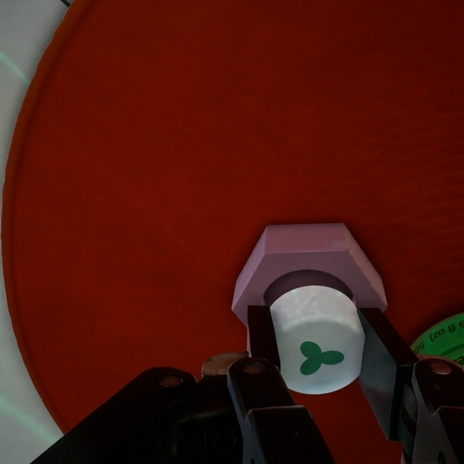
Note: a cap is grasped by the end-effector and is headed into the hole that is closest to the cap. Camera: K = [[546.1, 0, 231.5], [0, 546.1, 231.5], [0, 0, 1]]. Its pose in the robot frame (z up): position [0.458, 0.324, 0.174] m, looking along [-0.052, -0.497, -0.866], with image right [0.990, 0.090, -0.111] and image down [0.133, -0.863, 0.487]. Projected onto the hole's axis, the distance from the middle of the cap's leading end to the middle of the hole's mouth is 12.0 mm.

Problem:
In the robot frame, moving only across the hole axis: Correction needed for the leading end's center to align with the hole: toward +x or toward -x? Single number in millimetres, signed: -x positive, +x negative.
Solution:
0

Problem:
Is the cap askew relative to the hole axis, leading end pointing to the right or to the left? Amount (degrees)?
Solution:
left, 7°

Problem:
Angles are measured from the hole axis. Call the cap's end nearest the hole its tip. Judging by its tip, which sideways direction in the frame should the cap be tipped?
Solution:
Right

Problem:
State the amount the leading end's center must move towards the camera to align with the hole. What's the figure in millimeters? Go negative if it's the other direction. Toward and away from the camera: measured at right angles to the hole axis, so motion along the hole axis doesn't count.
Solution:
-3

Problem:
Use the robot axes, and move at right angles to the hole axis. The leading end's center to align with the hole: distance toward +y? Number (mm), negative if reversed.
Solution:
-3

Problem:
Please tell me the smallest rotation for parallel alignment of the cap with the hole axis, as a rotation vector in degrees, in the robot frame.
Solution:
[2, -7, 0]

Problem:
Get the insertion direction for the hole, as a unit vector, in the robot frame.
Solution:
[0.00, 0.00, -1.00]

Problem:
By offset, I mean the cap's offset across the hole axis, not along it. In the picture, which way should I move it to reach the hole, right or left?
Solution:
left

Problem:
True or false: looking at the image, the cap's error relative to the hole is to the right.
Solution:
True

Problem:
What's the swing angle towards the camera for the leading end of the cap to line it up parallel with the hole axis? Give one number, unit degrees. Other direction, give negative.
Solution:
+1

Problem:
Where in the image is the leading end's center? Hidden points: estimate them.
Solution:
(310, 323)

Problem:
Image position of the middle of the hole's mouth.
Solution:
(307, 308)

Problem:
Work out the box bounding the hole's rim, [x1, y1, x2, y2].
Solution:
[261, 269, 355, 345]

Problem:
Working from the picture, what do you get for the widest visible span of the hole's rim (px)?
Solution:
95 px

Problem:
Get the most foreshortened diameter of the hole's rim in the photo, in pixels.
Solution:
75 px

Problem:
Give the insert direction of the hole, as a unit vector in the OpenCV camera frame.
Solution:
[0.11, -0.49, 0.87]

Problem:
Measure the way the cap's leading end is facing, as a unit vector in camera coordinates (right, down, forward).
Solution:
[-0.01, -0.47, 0.88]

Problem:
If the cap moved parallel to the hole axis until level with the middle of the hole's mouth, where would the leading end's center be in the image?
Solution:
(310, 301)

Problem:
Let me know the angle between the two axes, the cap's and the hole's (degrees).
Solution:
7°
